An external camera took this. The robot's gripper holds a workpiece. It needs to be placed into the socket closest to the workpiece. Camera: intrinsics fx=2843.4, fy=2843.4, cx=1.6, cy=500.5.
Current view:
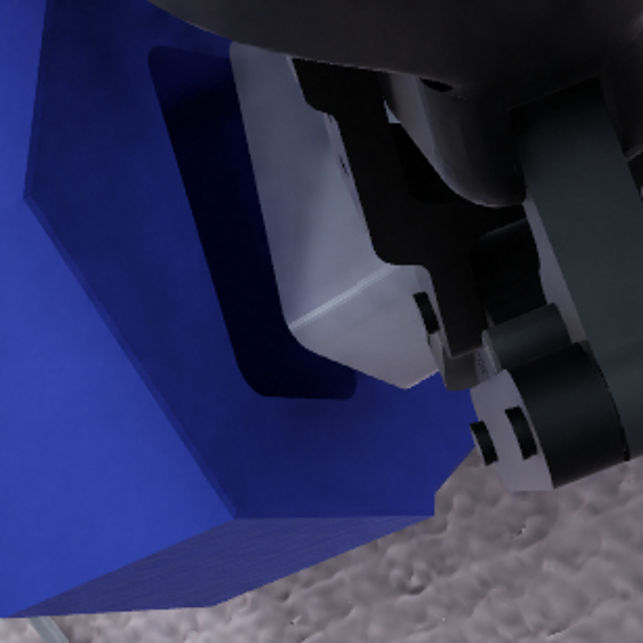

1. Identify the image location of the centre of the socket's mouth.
(253, 223)
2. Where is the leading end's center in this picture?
(321, 211)
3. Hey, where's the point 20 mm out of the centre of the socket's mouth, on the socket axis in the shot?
(372, 162)
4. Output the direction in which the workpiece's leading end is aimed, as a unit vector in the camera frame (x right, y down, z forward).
[-0.68, 0.42, 0.60]
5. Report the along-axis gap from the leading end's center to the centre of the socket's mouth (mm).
8.7 mm
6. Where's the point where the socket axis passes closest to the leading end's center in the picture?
(304, 197)
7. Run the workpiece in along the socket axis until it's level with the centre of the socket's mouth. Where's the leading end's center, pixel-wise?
(271, 237)
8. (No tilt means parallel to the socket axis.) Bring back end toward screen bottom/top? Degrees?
Toward screen bottom, 5°
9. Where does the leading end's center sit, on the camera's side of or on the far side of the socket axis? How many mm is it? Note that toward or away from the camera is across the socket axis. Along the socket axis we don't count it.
Far side, 2.5 mm
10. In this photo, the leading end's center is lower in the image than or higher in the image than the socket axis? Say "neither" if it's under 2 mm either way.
Lower
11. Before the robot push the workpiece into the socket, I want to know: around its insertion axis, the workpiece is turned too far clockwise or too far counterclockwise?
Too far clockwise
